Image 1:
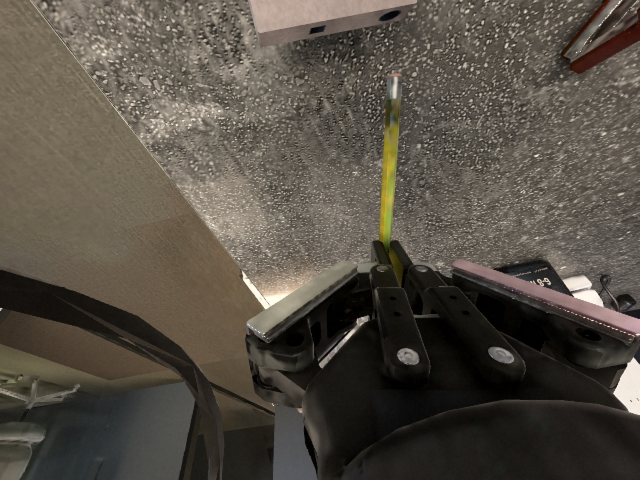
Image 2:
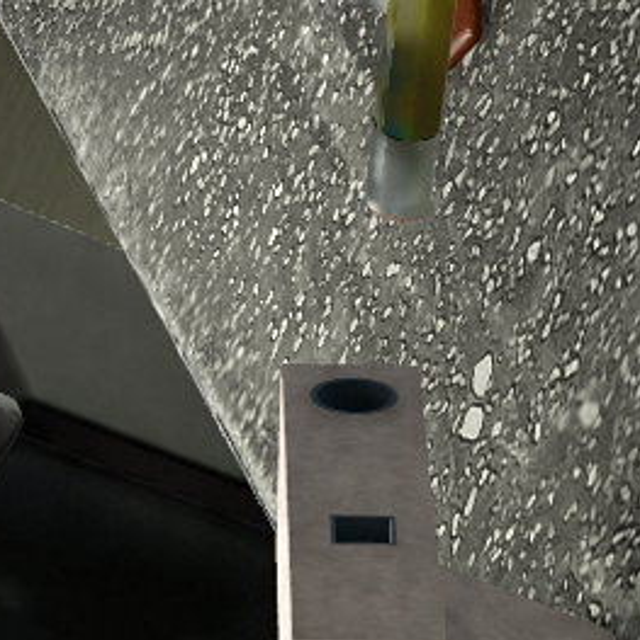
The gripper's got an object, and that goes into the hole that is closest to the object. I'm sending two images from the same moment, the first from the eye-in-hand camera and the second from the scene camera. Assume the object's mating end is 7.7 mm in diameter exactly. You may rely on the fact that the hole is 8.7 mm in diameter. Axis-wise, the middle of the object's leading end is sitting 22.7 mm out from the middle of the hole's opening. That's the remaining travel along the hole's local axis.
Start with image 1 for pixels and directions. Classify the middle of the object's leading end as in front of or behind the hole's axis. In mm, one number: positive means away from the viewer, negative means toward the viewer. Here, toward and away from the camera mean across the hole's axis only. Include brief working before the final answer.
Image 1: leading end at (394, 74), hole at (389, 15)
Image 2: leading end at (396, 211), hole at (354, 395)
Let g be the gap along the axis, d the offset away from image 1's camera, and s the offset to the right in image 1
s ≈ -0.7 mm
In image 1 it looks 23.0 mm out along the axis: 0.96 g + 0.28 d = 23.0
In image 2 it looks 4.2 mm across the axis (right is positive): 0.88 d - 0.47 s = 4.2
Solving: g = 22.7 mm, d = 4.4 mm
Answer: 4.4
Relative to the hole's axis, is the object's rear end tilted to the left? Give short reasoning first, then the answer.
Leading end at (394, 74)
50 mm back along its center line: (388, 175)
If it were straight, that would be at (404, 174)
The difference has a component of 16.8 px to the left
At about 1.85 px/mm, that's 16.8 / 1.85 = 9.1 mm
Its rear end leans asin(9.1 / 50) = 10° that way, so its leading end points to the right
Answer: yes
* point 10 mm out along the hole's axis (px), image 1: (392, 41)
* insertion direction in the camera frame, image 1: [-0.21, -0.92, -0.34]
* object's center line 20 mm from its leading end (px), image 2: (415, 60)
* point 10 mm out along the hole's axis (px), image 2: (356, 317)
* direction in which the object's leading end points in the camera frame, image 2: [-0.08, 0.79, 0.60]
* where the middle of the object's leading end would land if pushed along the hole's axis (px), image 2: (390, 391)
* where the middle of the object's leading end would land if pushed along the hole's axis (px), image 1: (388, 19)
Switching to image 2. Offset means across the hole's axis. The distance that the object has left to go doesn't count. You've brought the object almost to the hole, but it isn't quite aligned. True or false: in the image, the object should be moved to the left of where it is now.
True
